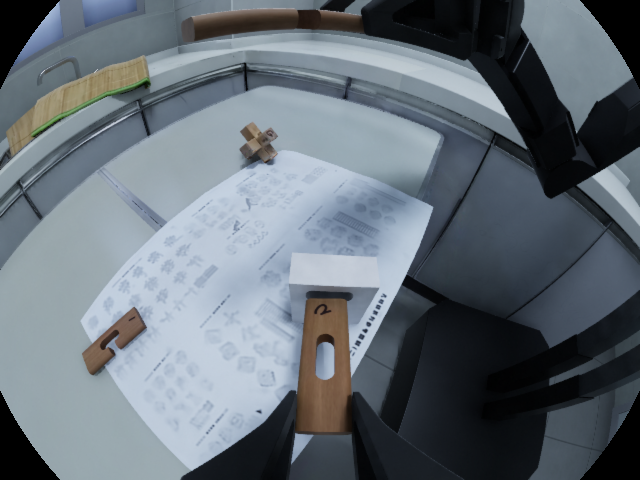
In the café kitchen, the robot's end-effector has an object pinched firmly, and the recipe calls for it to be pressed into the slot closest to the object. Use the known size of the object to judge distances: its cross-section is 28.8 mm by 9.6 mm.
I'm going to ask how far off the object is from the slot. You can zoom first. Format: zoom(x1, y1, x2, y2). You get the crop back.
zoom(240, 250, 460, 470)
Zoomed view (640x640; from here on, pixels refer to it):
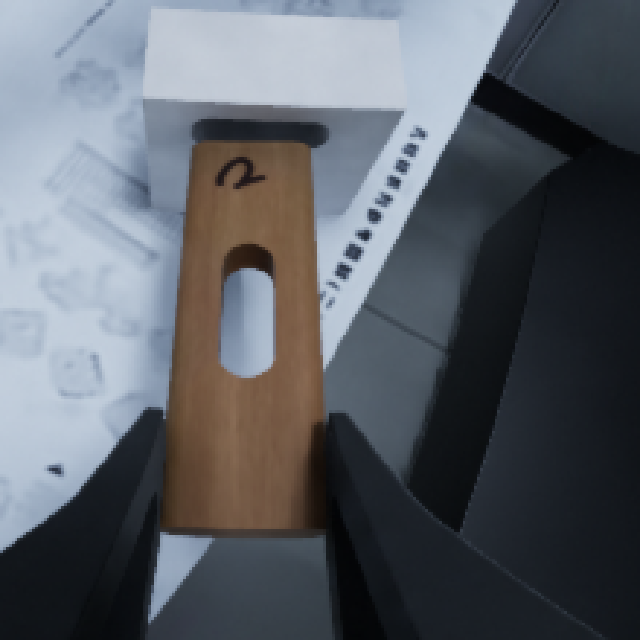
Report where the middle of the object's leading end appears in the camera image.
[251, 154]
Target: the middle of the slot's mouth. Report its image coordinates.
[260, 134]
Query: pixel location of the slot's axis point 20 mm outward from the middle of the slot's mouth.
[260, 211]
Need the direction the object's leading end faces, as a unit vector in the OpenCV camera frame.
[0.03, -0.56, 0.83]
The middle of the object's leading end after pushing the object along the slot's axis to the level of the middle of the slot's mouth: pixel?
[251, 134]
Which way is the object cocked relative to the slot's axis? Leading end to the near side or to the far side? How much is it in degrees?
16 deg to the far side
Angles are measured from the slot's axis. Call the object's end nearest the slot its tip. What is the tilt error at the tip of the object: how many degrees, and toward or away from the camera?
16° away from the camera
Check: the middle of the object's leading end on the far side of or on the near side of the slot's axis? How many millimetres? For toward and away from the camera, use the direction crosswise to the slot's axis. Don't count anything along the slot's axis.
0.3 mm to the near side
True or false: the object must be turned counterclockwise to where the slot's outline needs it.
False
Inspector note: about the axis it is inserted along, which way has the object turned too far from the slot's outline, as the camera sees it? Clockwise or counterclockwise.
counterclockwise
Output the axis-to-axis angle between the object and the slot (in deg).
16
